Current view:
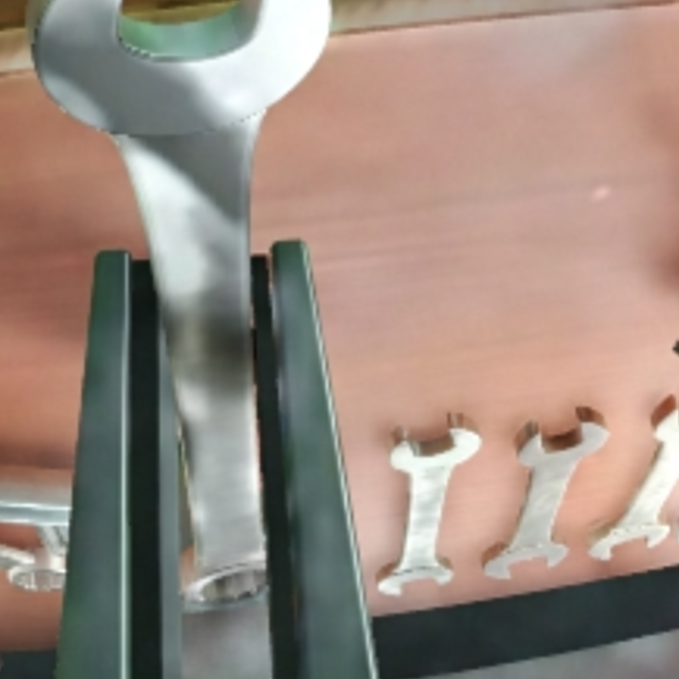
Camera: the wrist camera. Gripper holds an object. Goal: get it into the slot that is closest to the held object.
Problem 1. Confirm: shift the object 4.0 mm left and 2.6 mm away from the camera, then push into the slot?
Not yet. Twist the object 8° clockwise, as seen from its rear end. Then make that move, and slide it straight in.
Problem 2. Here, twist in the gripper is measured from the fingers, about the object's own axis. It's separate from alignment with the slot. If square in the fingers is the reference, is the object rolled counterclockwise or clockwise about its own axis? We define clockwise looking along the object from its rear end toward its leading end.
Counterclockwise
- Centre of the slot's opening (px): [211, 584]
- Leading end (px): [232, 587]
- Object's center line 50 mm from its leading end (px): [222, 474]
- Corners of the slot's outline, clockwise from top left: [148, 564], [268, 552], [275, 603], [152, 615]
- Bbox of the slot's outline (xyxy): [148, 552, 275, 615]
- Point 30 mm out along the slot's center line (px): [204, 525]
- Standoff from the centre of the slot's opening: 4.5 mm
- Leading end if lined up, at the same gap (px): [210, 576]
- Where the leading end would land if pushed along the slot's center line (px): [233, 594]
